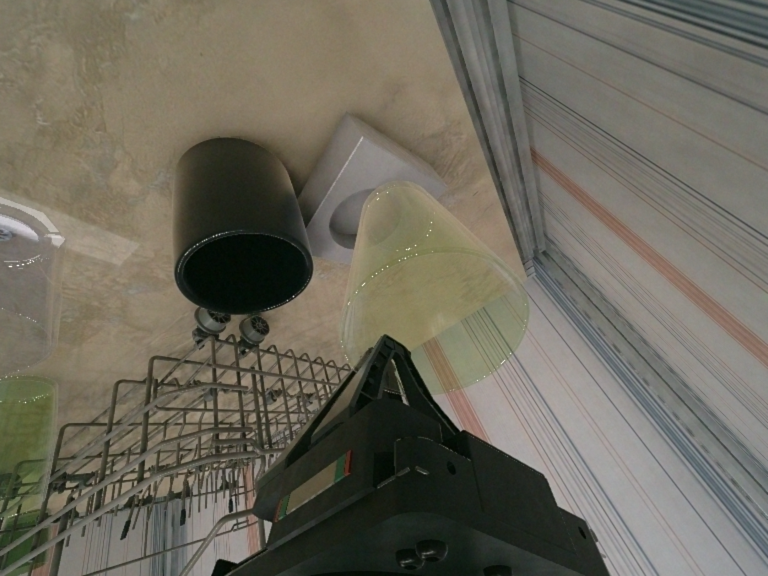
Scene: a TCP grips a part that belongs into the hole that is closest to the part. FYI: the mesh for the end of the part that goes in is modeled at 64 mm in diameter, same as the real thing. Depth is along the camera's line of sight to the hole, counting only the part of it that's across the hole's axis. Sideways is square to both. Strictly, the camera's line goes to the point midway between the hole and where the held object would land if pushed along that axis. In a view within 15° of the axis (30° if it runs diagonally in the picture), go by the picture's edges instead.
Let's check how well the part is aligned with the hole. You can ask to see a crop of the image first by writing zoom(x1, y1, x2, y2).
zoom(210, 40, 570, 400)
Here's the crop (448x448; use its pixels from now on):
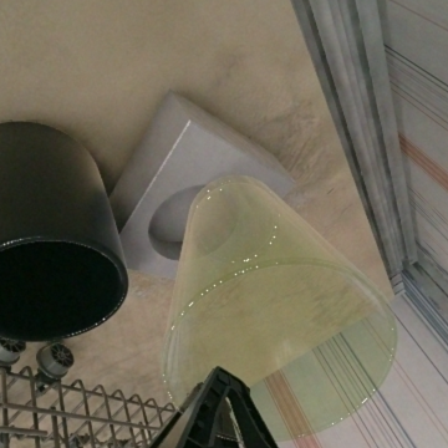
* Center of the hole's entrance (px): (194, 226)
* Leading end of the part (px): (234, 222)
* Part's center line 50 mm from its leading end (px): (244, 254)
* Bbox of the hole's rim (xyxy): [148, 185, 238, 260]
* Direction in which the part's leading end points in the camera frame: [-0.07, -0.54, 0.84]
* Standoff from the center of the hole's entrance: 22.1 mm
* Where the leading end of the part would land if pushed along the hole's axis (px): (222, 201)

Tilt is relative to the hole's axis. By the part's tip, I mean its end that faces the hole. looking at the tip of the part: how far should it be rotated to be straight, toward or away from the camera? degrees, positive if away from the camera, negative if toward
-26.2°

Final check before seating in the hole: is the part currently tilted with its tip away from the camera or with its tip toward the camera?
It is tilted with its tip 26.2° away from the camera.

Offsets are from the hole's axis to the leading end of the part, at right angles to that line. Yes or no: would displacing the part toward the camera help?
No

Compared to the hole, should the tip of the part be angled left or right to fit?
Left.

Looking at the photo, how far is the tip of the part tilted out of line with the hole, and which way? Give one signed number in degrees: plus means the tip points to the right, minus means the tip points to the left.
6.2°
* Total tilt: 26.9°
